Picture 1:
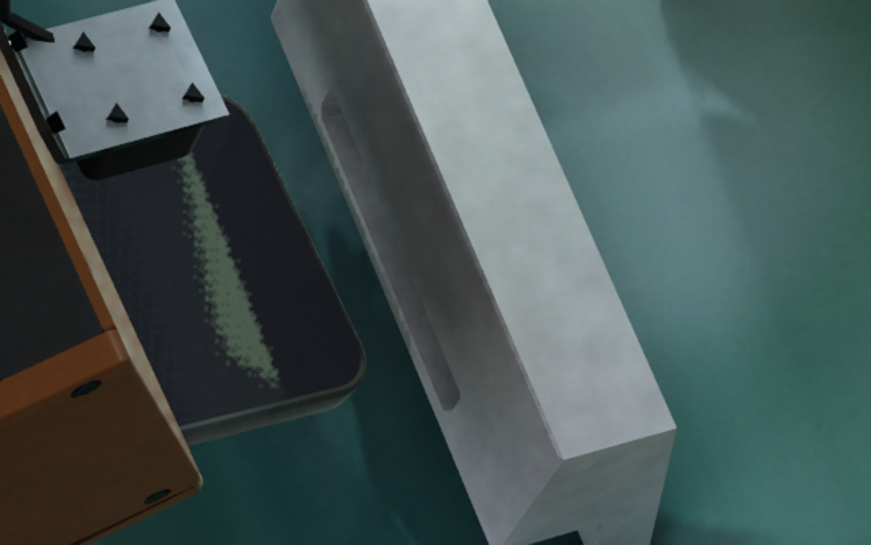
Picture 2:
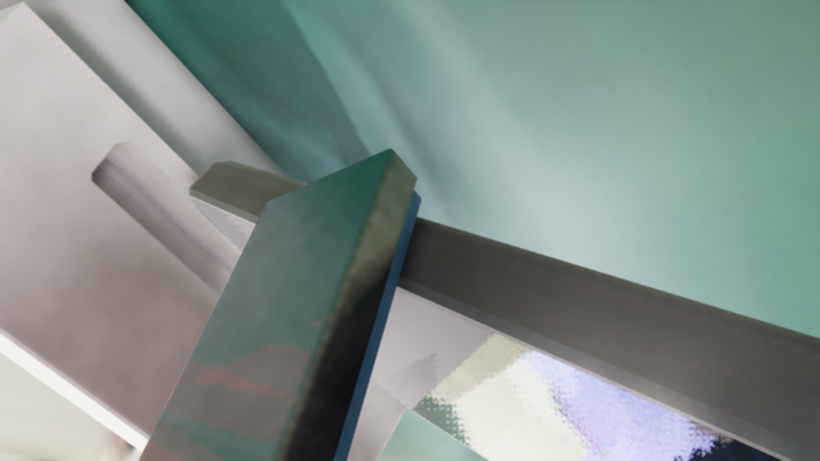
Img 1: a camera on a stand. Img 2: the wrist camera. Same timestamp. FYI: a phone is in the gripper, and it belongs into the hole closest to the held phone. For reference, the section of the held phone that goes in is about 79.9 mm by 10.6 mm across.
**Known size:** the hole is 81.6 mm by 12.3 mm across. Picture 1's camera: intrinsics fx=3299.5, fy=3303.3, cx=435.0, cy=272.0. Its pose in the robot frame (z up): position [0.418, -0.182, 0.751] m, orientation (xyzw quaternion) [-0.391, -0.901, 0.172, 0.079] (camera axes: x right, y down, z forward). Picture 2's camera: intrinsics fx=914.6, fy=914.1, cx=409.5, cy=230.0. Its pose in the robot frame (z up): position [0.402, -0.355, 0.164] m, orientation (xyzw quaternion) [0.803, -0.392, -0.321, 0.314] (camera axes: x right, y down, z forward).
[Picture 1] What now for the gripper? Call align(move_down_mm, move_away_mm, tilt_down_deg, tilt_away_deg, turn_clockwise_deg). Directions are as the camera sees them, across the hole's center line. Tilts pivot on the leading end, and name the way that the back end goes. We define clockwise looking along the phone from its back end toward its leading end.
align(6.6, -7.2, 1, 14, -1)
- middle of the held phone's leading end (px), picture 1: (300, 241)
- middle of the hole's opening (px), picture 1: (388, 250)
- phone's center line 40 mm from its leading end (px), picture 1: (155, 272)
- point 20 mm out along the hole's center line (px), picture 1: (308, 269)
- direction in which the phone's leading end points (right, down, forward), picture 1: [0.78, -0.18, 0.61]
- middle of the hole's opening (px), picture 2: (232, 273)
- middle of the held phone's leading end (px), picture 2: (309, 287)
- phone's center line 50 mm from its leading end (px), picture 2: (426, 349)
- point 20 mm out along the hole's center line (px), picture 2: (282, 279)
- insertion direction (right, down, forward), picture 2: [-0.69, -0.04, 0.72]
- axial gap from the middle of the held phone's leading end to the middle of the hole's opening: 18 mm
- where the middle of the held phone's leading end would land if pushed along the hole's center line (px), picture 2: (265, 281)
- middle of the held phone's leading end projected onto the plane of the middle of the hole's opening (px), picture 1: (369, 224)
